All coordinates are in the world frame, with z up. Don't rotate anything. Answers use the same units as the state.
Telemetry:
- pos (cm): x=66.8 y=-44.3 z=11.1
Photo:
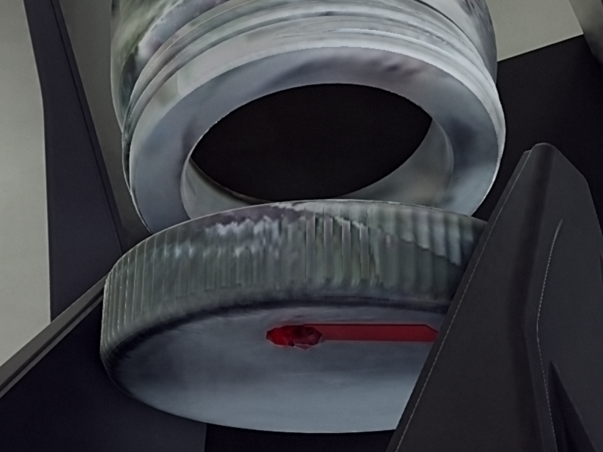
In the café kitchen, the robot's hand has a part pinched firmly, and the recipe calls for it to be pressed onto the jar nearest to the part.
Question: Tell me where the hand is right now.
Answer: x=66.8 y=-44.3 z=11.1
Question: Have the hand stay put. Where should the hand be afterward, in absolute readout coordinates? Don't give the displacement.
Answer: x=66.8 y=-44.3 z=11.1
